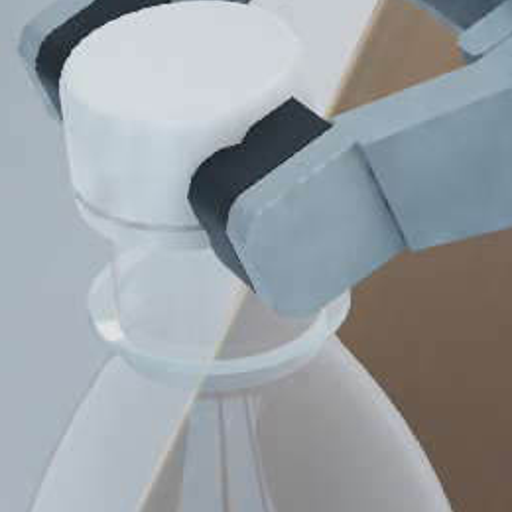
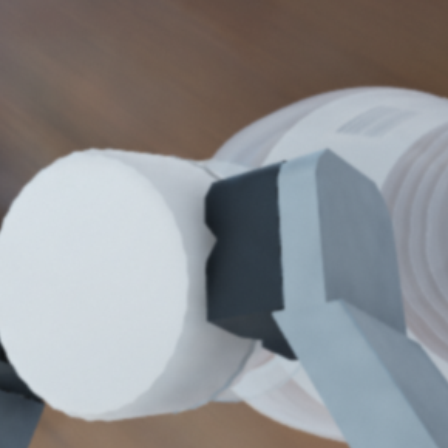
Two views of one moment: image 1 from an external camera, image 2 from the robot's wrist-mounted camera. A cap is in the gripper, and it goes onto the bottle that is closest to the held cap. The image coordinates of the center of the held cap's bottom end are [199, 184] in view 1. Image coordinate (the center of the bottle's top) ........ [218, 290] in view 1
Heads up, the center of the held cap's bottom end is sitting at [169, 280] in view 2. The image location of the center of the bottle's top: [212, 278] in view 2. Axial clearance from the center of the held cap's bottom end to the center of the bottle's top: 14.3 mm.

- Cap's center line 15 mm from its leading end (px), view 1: [183, 80]
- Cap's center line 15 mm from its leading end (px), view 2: [98, 280]
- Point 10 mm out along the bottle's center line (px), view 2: [172, 282]
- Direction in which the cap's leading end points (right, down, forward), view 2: [0.61, 0.20, 0.77]
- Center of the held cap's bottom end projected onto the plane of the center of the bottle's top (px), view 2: [226, 273]
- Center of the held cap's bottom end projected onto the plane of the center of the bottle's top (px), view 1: [207, 282]
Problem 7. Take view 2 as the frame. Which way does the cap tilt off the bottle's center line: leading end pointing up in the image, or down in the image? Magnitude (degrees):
Down, 3°
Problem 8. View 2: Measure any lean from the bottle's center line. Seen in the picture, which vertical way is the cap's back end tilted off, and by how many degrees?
Up, 3°
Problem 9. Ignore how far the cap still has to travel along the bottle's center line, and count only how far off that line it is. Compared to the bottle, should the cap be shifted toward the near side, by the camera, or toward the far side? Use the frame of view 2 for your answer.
Toward the far side, 2.5 mm.
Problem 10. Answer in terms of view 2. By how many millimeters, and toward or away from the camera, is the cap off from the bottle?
2.5 mm toward the camera.
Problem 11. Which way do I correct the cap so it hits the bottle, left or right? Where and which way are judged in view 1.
right
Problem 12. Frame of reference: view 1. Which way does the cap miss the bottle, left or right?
left
